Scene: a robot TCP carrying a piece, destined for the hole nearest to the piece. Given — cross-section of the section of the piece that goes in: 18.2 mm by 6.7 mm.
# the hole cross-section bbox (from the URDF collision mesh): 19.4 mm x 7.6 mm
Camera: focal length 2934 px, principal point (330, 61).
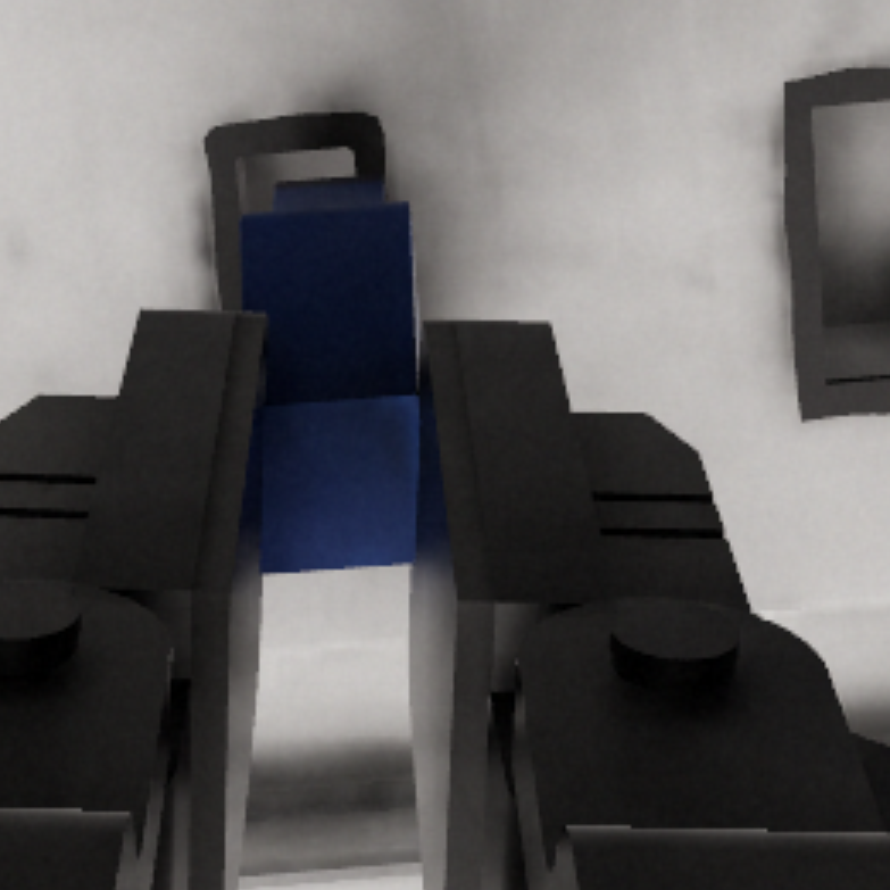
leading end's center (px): (341, 319)
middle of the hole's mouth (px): (308, 297)
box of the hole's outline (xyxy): [232, 145, 382, 445]
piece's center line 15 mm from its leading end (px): (339, 409)
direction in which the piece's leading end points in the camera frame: [0.01, -0.26, 0.97]
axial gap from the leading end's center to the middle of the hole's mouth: 3.8 mm
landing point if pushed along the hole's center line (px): (341, 298)
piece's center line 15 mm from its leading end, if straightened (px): (341, 412)
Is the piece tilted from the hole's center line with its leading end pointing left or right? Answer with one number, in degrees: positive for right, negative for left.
0.4
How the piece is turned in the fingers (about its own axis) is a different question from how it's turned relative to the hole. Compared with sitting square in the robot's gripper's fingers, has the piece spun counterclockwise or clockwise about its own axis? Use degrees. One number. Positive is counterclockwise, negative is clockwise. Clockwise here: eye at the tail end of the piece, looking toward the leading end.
6.4
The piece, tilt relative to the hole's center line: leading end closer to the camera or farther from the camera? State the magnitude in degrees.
0.6° farther
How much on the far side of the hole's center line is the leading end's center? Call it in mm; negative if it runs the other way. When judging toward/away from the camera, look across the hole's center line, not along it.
0.0
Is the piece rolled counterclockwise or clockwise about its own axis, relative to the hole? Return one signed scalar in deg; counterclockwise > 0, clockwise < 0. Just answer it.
-0.6
